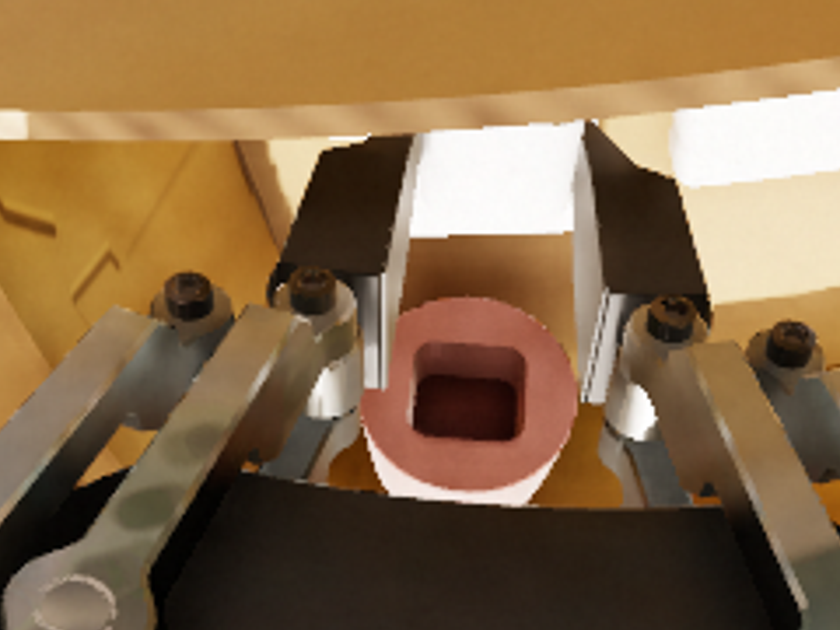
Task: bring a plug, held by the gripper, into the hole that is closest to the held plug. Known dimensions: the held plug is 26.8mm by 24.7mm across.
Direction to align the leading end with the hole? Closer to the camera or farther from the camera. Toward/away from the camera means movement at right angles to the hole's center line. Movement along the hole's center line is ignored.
Closer

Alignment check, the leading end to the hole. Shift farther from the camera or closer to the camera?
Closer

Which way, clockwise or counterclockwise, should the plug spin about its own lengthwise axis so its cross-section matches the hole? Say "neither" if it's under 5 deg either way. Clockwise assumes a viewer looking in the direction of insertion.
neither

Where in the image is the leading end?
(495, 175)

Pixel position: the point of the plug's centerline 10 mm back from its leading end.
(498, 140)

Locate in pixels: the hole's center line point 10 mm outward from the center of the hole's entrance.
(470, 378)

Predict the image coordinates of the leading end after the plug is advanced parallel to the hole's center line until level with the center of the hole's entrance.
(476, 321)
